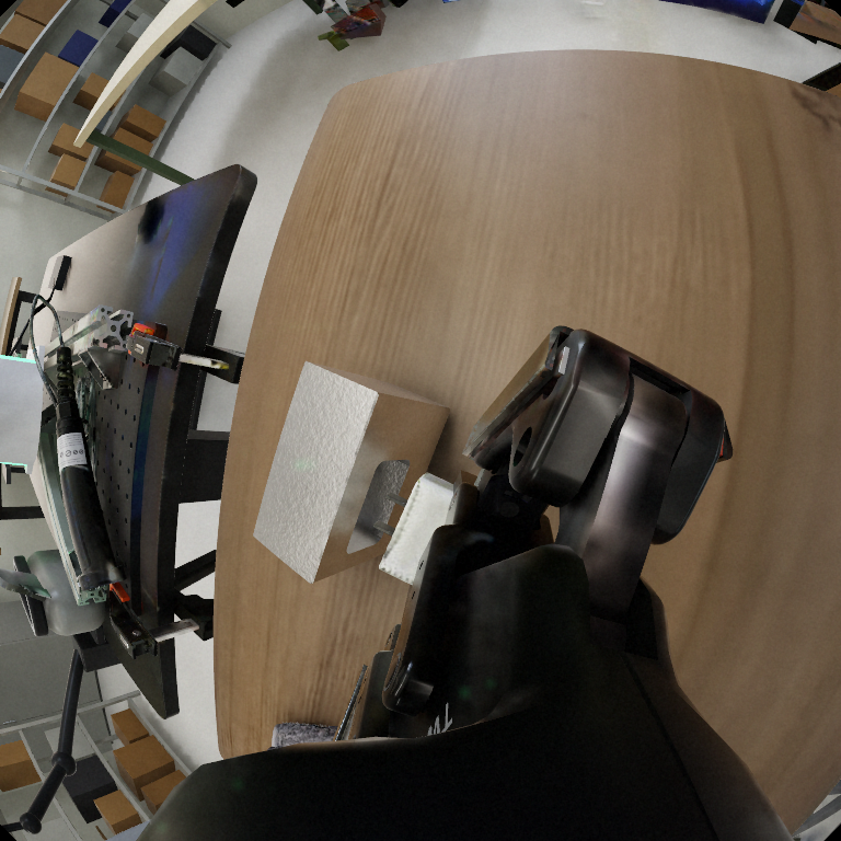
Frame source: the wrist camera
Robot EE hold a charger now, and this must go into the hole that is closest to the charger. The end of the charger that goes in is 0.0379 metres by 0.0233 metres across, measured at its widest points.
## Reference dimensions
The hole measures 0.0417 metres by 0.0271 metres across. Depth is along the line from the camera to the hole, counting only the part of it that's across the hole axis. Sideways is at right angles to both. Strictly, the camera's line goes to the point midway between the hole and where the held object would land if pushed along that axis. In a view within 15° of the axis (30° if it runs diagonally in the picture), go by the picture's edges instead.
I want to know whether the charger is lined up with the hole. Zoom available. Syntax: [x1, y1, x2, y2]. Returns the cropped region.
[280, 390, 500, 610]
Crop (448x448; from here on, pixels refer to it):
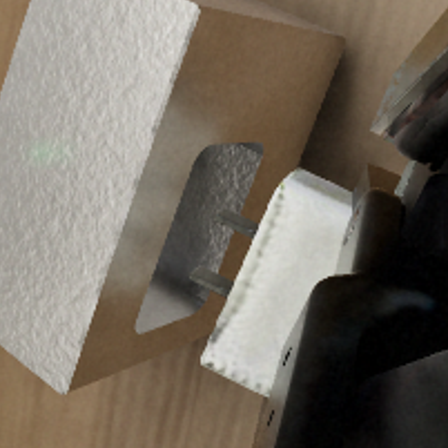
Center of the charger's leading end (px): (205, 243)
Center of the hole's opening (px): (201, 237)
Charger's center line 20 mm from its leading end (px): (303, 289)
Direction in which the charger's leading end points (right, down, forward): [-0.90, -0.40, 0.16]
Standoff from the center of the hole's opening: 6 mm
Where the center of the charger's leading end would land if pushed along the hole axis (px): (181, 228)
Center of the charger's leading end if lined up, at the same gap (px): (225, 251)
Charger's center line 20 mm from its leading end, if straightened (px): (295, 294)
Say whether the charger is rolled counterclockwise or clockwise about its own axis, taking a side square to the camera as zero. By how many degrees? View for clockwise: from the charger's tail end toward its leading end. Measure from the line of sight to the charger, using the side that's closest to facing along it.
Counterclockwise, 20°
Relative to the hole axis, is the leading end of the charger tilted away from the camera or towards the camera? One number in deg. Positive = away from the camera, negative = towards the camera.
-16
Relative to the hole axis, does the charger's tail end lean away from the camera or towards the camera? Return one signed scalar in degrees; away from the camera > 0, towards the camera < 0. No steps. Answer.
16
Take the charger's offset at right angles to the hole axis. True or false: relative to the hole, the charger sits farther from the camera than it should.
False
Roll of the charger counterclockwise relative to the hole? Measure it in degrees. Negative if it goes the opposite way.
-2
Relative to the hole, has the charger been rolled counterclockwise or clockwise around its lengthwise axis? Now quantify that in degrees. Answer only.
Clockwise, 2°
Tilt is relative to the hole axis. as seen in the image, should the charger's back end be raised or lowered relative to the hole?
it should be lowered.
